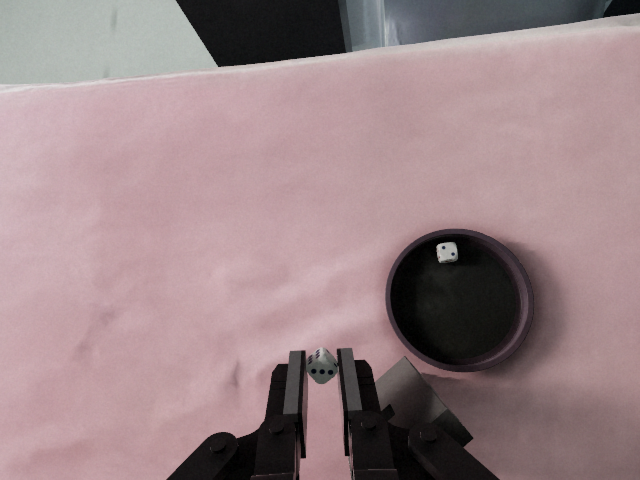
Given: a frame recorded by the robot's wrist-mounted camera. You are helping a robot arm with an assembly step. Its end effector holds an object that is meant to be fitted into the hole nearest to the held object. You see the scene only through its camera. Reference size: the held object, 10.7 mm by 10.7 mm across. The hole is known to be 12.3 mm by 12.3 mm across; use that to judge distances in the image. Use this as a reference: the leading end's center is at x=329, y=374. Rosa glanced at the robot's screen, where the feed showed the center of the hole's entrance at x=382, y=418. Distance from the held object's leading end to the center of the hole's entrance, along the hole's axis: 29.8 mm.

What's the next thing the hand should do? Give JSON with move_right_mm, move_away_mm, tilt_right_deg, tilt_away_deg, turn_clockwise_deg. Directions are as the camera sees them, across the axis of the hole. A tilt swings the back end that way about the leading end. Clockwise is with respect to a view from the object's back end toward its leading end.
{"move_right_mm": 4.7, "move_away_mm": 0.9, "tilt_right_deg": 1, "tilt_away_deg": 10, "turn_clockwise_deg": -7}

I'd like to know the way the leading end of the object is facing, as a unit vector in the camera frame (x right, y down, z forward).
[0.63, 0.76, 0.15]

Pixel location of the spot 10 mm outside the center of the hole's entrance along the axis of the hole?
x=367, y=400

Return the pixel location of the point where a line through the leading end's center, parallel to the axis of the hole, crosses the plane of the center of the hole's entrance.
x=374, y=426

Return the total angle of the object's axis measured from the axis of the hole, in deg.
9.6 deg
